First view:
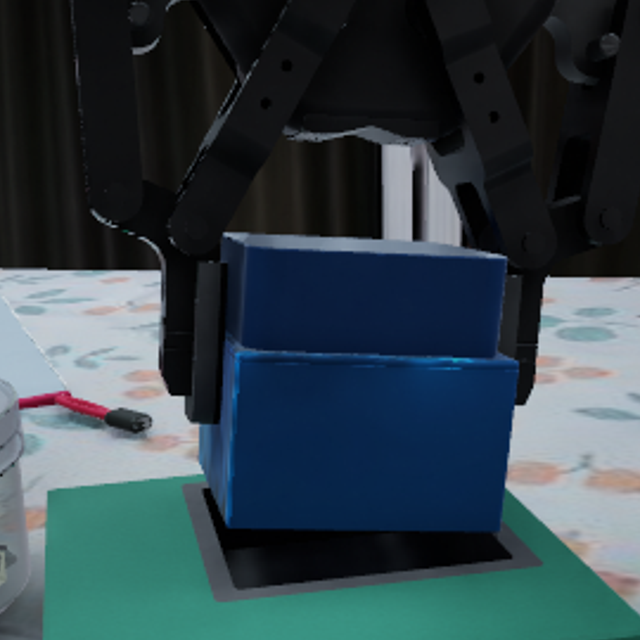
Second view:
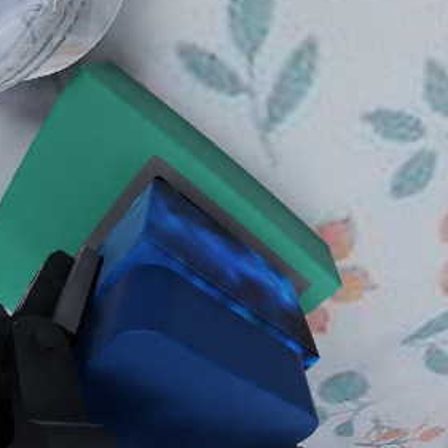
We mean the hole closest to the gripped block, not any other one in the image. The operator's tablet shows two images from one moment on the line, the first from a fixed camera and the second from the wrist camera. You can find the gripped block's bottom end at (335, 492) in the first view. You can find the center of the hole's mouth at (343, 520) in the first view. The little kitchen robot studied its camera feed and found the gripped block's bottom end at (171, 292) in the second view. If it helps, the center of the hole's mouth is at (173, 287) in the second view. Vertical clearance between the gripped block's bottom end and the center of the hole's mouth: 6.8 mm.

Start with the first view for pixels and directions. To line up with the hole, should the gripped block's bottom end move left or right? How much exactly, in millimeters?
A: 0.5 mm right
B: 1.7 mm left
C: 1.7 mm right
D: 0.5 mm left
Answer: C
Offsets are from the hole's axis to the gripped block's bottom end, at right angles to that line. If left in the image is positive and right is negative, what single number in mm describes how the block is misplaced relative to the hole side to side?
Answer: +1.7 mm
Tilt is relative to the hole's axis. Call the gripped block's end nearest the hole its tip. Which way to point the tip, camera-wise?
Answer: Away from the camera.
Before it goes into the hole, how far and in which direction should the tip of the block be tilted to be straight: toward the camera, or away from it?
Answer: 6° away from the camera
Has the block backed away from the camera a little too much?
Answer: Yes
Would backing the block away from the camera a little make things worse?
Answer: Yes
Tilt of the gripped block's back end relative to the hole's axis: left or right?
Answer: right
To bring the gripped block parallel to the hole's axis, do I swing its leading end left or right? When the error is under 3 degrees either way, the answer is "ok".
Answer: right
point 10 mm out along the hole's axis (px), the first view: (342, 482)
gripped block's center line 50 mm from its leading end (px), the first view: (351, 289)
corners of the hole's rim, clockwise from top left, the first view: (201, 488), (428, 465), (515, 558), (235, 590)
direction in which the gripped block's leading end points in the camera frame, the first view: [-0.05, 0.97, 0.23]
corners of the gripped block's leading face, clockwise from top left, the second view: (155, 176), (293, 281), (183, 373), (56, 299)
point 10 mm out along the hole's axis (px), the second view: (168, 303)
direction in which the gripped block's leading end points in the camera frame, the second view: [0.04, -0.44, 0.90]
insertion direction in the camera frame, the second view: [0.19, -0.42, 0.89]
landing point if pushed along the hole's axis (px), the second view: (174, 282)
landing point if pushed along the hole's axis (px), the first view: (336, 517)
